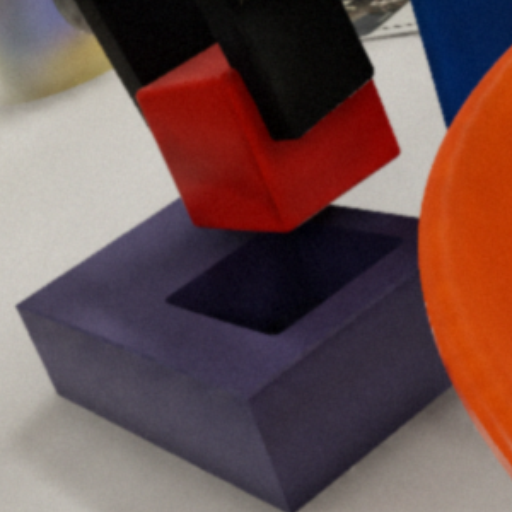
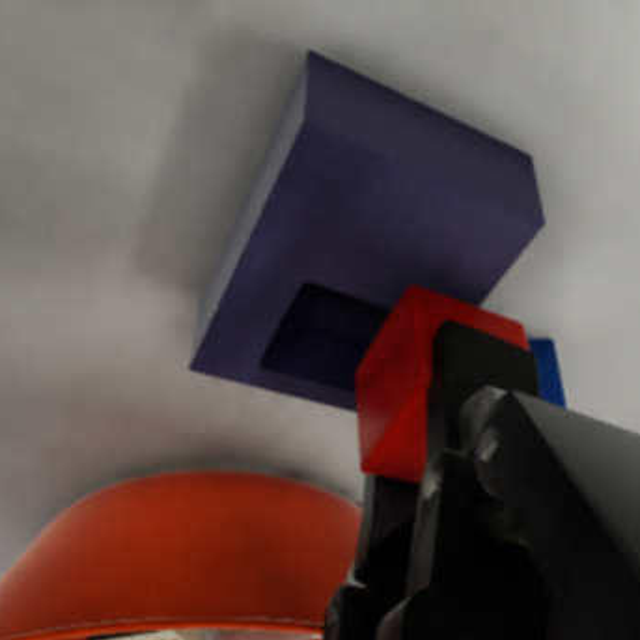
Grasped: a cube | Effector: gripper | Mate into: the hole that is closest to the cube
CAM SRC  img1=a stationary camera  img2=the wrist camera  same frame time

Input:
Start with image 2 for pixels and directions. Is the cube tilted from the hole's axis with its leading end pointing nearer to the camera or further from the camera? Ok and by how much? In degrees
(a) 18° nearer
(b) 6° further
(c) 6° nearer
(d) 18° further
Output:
b
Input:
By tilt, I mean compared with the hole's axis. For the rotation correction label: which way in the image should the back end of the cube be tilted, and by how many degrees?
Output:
Left, 3°
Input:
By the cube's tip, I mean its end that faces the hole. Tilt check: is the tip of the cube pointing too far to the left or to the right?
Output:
left
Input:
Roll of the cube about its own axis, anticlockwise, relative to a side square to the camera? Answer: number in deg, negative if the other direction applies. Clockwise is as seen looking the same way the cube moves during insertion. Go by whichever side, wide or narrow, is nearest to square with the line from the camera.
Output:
-34
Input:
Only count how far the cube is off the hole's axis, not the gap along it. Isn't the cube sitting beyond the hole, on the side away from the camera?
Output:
No
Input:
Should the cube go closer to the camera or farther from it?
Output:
Farther
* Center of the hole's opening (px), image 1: (279, 271)
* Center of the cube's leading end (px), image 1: (294, 193)
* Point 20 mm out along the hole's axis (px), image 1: (243, 170)
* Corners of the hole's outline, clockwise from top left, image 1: (160, 301), (283, 217), (408, 239), (274, 337)
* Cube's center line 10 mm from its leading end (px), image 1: (274, 146)
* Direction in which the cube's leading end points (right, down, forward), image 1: [0.44, 0.84, 0.33]
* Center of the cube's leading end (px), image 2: (437, 347)
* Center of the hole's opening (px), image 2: (344, 345)
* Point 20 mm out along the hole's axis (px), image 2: (342, 414)
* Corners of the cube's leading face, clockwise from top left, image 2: (409, 280), (525, 322), (461, 404), (351, 372)
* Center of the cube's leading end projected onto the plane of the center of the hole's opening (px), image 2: (436, 333)
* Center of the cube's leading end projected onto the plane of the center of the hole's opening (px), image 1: (300, 213)
